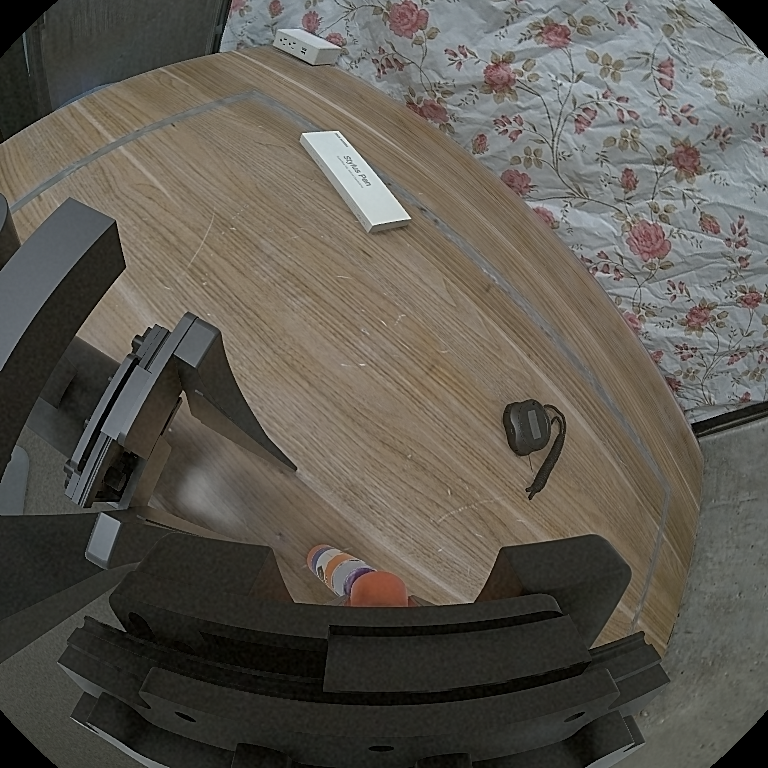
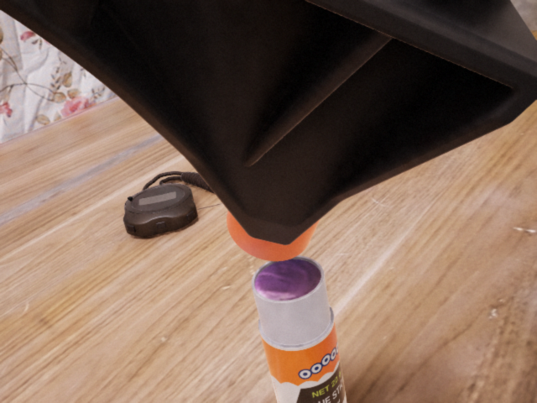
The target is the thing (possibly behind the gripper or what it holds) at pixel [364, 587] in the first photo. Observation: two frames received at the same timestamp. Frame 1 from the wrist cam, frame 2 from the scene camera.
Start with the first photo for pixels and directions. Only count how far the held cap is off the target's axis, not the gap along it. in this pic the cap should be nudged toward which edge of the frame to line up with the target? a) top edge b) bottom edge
b

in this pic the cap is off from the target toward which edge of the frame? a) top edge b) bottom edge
a

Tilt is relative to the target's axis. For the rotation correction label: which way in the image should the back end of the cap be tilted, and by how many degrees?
Right, 20.2°

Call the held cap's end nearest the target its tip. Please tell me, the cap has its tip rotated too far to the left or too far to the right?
Too far to the right.

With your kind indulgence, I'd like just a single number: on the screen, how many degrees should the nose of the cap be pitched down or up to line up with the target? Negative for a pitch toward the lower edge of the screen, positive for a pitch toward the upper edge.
-22.4°

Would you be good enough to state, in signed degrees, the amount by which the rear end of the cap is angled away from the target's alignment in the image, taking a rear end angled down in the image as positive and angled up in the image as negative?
+22.4°

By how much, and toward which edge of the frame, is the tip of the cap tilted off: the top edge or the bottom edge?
22.4° toward the top edge
